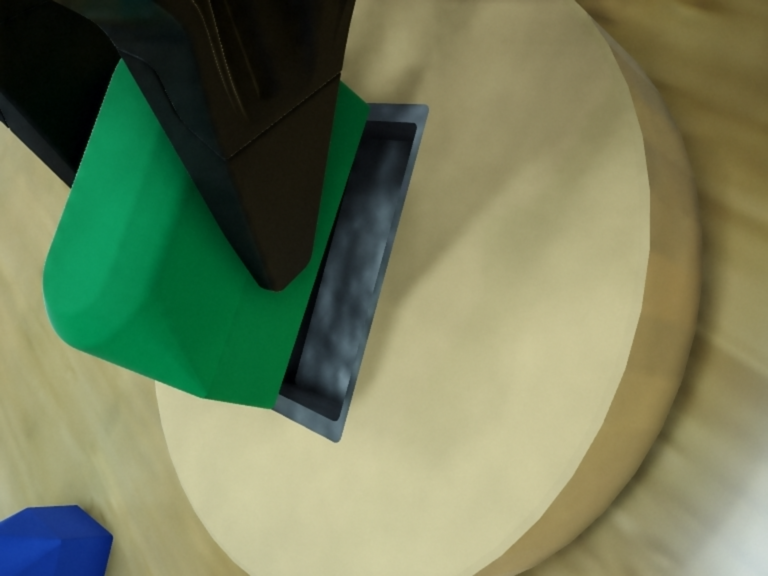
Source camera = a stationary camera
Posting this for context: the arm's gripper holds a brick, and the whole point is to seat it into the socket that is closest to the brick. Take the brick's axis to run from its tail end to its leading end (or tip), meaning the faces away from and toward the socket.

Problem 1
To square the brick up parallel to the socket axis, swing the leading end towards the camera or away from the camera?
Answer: Towards

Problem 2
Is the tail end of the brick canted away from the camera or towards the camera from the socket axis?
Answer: Towards

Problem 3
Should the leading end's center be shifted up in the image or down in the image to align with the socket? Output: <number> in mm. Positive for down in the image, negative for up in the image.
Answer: 0

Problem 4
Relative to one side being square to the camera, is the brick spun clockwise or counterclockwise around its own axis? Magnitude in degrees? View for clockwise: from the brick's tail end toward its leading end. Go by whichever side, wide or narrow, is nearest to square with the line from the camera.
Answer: Counterclockwise, 9 degrees

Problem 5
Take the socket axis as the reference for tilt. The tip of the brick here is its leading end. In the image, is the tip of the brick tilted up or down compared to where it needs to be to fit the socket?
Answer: down

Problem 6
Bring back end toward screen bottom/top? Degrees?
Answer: Toward screen bottom, 7°

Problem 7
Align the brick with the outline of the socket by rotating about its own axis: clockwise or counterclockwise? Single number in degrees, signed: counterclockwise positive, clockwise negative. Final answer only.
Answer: -2

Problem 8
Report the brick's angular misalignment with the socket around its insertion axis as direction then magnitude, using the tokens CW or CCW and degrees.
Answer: CCW 2

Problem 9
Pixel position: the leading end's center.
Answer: (265, 241)

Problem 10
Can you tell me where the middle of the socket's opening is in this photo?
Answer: (326, 260)

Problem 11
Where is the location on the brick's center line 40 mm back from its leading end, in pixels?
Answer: (109, 168)

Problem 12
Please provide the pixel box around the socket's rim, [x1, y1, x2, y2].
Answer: [247, 118, 418, 423]

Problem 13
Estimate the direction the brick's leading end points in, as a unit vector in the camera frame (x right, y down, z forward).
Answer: [0.50, 0.24, 0.83]

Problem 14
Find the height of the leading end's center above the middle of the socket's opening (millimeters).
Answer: 18 mm

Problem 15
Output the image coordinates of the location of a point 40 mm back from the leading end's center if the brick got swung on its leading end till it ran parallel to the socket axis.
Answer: (80, 189)

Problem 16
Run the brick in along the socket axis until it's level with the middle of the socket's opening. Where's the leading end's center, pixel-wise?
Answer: (326, 258)
